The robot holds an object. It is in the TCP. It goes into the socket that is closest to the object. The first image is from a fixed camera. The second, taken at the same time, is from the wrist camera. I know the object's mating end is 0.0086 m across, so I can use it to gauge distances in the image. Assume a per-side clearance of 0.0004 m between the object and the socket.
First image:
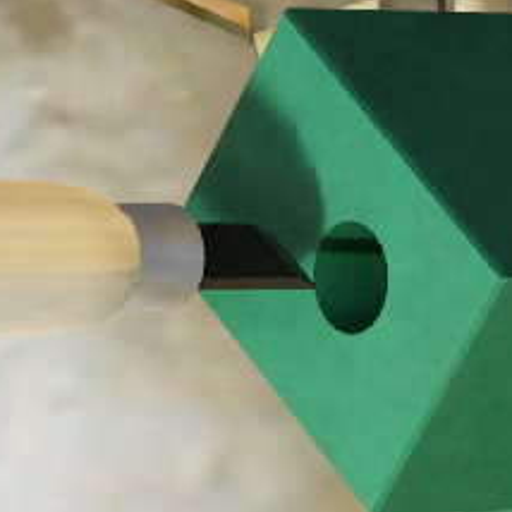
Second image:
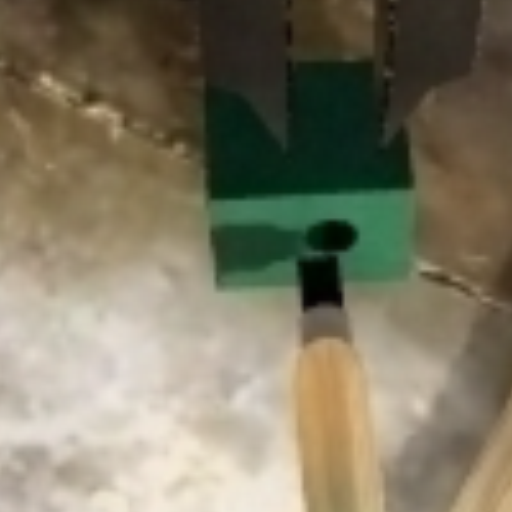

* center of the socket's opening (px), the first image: (350, 277)
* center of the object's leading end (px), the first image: (297, 259)
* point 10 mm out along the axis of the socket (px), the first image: (256, 279)
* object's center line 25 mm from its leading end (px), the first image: (61, 261)
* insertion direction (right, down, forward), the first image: [0.71, -0.06, 0.70]
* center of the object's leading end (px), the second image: (317, 256)
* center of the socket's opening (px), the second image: (330, 237)
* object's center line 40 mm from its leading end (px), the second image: (338, 454)
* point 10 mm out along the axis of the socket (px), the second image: (334, 283)
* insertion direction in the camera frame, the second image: [-0.07, -0.79, 0.61]
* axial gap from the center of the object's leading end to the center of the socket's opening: 4 mm
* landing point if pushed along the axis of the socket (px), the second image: (316, 238)
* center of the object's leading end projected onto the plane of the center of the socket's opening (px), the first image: (334, 258)
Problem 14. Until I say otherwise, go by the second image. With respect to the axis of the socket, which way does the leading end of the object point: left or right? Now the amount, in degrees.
left, 1.4°
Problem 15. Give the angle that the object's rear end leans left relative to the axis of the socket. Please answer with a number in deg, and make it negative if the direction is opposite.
-1.4
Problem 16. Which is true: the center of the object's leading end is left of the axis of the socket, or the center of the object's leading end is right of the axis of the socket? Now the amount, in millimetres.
left, 3 mm
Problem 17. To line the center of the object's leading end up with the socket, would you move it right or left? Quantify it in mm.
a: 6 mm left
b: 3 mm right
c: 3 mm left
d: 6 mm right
b
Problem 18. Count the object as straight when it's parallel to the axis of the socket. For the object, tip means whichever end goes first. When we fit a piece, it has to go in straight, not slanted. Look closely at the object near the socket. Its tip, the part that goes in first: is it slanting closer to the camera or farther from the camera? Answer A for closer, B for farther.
B
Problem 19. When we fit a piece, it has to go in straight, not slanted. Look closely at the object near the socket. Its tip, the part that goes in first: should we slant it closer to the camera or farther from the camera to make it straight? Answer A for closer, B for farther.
A
